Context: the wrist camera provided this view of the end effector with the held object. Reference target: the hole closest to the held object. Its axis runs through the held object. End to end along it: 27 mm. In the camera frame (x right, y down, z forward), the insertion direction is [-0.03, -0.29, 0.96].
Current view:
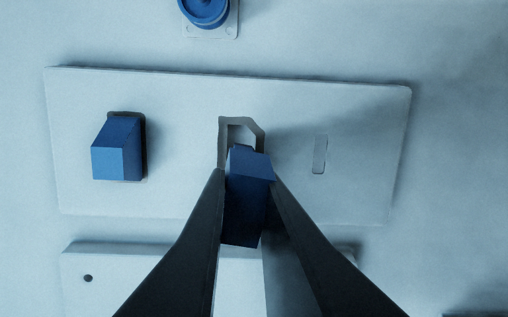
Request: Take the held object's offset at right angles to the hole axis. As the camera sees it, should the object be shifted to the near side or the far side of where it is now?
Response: the near side

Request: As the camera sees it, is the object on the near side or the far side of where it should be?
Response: the far side

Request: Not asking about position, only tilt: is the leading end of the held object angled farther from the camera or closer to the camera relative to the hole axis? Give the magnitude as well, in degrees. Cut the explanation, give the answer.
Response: 7° closer

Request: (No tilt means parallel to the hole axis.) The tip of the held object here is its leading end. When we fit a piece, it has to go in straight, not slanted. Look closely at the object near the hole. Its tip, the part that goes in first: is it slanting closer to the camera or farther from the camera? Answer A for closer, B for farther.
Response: A

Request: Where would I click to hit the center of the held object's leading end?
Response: [240, 167]

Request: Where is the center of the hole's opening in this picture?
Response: [240, 152]

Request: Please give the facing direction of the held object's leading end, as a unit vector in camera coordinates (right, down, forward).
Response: [-0.07, -0.41, 0.91]

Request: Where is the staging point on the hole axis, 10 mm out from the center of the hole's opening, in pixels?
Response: [240, 160]

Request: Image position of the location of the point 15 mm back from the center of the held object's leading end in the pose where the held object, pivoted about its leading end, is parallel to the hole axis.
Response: [240, 184]

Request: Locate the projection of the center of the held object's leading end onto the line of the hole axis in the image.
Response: [240, 155]

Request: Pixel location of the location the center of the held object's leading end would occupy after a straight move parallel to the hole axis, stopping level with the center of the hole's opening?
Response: [240, 164]
